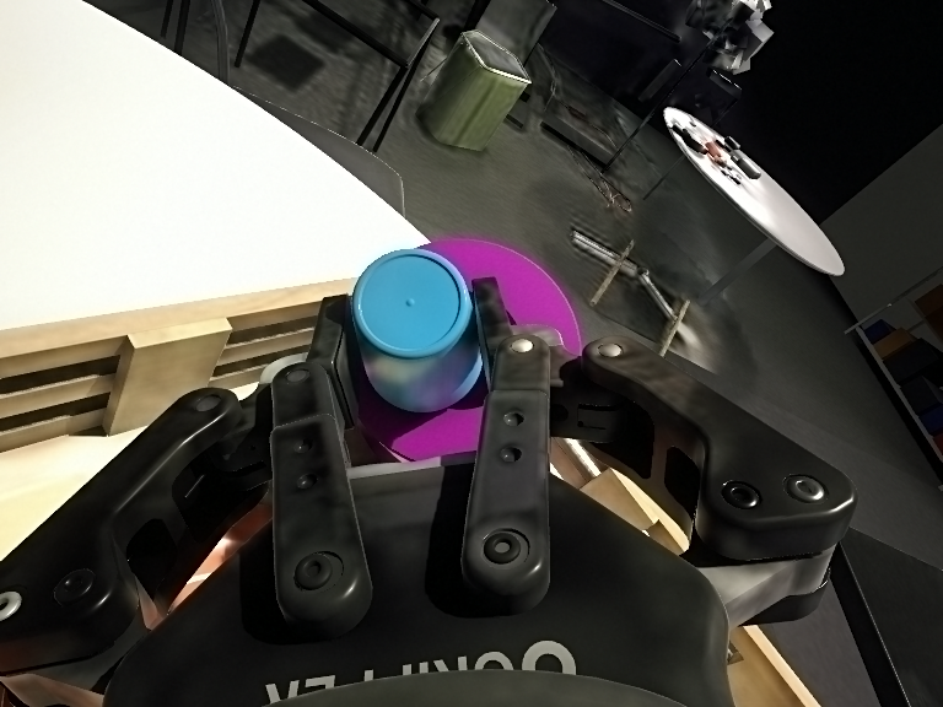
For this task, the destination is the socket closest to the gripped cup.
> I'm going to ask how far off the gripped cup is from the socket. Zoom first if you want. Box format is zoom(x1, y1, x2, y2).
zoom(250, 130, 630, 510)
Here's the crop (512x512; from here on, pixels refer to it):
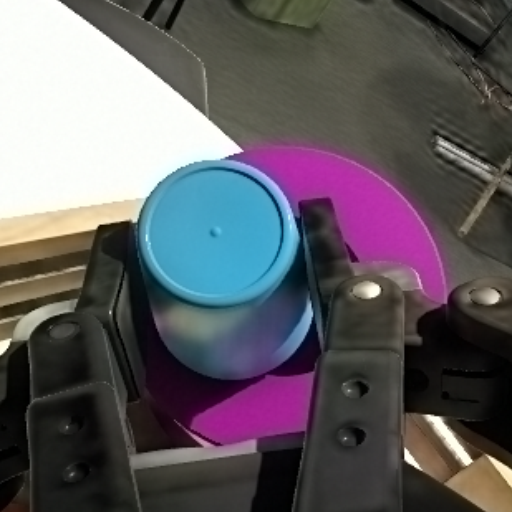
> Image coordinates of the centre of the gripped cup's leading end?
(233, 300)
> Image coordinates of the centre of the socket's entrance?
(284, 293)
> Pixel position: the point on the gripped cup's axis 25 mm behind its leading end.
(226, 273)
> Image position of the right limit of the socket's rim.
(366, 285)
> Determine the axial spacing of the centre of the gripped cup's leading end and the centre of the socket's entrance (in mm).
3
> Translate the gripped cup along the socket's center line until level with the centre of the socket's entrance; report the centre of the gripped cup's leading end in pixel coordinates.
(234, 304)
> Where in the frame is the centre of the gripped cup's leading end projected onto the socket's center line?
(284, 290)
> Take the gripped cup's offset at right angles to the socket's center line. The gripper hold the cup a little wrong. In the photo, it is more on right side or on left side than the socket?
Left side
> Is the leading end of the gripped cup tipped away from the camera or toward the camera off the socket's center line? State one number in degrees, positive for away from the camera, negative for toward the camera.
1
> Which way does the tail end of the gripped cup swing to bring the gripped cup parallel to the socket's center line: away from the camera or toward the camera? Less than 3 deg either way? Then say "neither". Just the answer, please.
neither
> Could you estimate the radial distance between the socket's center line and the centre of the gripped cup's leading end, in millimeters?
13
